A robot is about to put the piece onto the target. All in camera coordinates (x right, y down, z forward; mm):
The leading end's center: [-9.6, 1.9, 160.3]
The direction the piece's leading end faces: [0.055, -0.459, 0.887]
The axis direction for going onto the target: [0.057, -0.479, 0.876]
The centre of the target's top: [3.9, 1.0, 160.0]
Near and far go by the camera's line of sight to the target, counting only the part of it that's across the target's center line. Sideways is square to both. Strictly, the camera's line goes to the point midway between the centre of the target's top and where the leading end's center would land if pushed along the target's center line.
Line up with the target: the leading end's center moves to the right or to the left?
Right
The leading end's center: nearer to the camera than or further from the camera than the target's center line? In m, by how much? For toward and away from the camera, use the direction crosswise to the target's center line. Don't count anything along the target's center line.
Further, 0.003 m
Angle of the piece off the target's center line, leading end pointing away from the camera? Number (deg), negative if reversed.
+1
